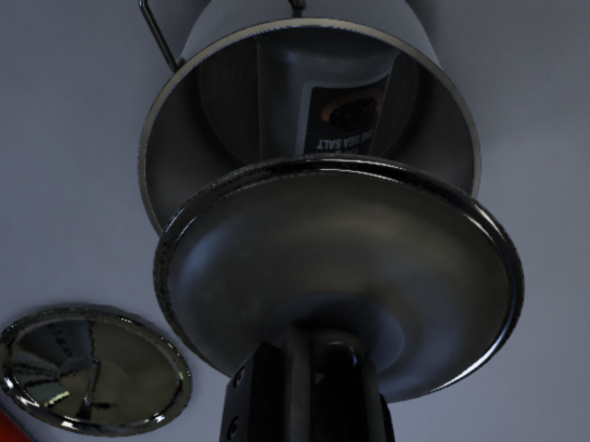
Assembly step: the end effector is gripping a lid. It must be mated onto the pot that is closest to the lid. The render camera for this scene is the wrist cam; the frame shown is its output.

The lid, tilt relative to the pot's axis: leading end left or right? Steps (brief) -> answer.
Leading end at x=335, y=304
10 mm back along its center line: x=333, y=333
If it were straight, that would be at x=336, y=331
The difference has a component of 3.7 px left
At about 3.97 px/mm, that's 3.7 / 3.97 = 0.9 mm
Its tail end leans asin(0.9 / 10) = 5° that way, so its leading end points right
Answer: right
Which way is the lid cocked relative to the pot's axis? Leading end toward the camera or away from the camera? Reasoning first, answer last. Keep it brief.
Leading end at x=335, y=304
10 mm back along its center line: x=333, y=333
If it were straight, that would be at x=336, y=331
The difference has a component of 2.7 px away from the camera
At about 2.78 px/mm, that's 2.7 / 2.78 = 1.0 mm
Its tail end leans asin(1.0 / 10) = 6° that way, so its leading end points toward the camera
Answer: toward
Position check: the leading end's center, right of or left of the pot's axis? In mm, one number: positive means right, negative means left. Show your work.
Leading end at x=335, y=304, pot at x=310, y=190
Gap along the axis ≈ 26.8 mm
Pushed straight on, it lands at x=331, y=242
Its miss has a component of 19.3 px right
Scale that way ≈ 3.47 px/mm
Offset = 19.3 / 3.47 = 5.6 mm
Answer: +5.6
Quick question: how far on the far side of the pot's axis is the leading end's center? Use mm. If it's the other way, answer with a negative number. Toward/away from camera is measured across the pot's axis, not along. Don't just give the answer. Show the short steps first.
Leading end at x=335, y=304, pot at x=310, y=190
Gap along the axis ≈ 26.8 mm
Pushed straight on, it lands at x=331, y=242
Its miss has a component of 52.4 px away from the camera
Scale that way ≈ 2.84 px/mm
Offset = 52.4 / 2.84 = 18.5 mm
Answer: +18.5
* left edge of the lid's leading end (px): x=157, y=298
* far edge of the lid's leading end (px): x=338, y=403
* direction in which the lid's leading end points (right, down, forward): [0.07, -0.70, 0.71]
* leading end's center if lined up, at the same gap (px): x=311, y=250
